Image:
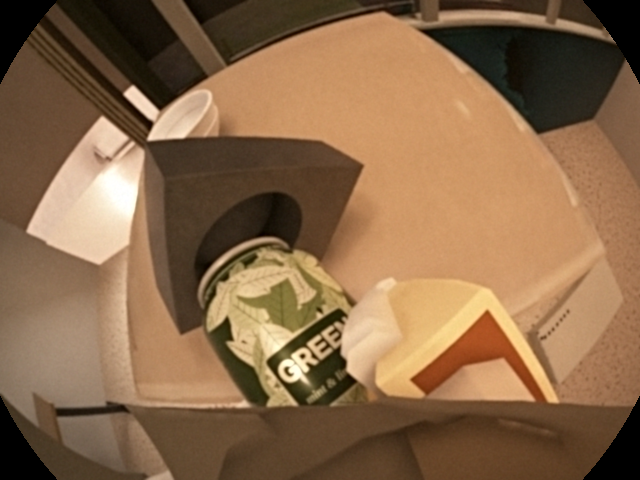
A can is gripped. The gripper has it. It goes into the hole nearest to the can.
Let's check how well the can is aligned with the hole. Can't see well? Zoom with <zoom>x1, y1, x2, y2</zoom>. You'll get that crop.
<zoom>110, 110, 480, 480</zoom>
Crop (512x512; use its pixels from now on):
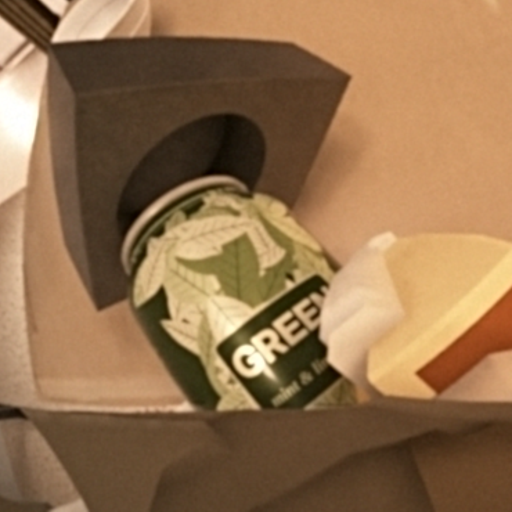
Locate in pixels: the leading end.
(188, 232)
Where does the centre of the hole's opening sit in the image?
(198, 192)
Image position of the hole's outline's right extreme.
(264, 137)
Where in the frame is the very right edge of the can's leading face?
(245, 188)
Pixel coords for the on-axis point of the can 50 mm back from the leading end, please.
(271, 341)
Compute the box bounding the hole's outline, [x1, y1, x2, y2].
[116, 113, 265, 256]
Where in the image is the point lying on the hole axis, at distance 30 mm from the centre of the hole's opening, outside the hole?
(247, 245)
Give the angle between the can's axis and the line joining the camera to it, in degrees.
59°
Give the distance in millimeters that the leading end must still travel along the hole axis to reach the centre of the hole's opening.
9 mm
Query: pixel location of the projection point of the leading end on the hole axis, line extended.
(212, 208)
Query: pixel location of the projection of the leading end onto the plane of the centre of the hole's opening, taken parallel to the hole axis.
(175, 216)
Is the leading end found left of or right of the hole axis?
Left
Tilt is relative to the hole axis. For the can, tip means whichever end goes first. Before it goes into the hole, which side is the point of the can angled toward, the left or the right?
It's angled toward the right.
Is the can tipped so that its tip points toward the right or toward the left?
Its tip points toward the right.
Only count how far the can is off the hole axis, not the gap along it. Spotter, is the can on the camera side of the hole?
No
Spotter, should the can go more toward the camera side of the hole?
Yes
